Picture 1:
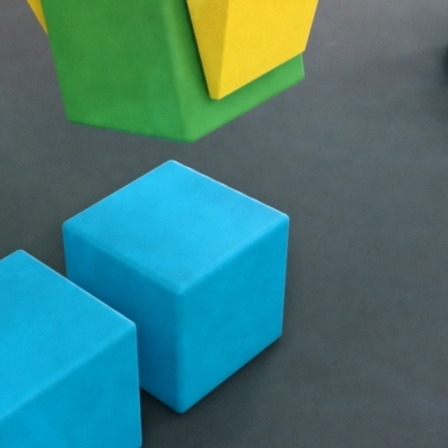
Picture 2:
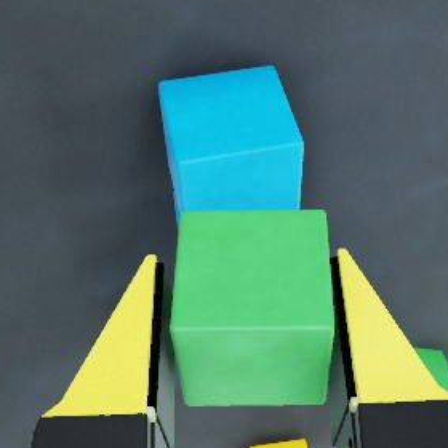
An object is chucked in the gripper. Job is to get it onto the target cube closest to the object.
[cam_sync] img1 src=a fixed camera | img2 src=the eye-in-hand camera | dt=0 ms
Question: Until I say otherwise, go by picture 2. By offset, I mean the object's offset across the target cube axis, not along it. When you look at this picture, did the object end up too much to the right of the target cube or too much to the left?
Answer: left

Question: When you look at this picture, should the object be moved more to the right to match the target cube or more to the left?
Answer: right

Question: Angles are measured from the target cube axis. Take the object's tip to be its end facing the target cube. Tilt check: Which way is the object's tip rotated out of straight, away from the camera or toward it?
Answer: The tip is rotated 3.5° away from the camera.

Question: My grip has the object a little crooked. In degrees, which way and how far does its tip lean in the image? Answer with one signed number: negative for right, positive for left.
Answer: -12.8°

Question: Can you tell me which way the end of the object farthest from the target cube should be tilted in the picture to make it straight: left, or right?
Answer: Right

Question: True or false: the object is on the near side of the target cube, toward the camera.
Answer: True
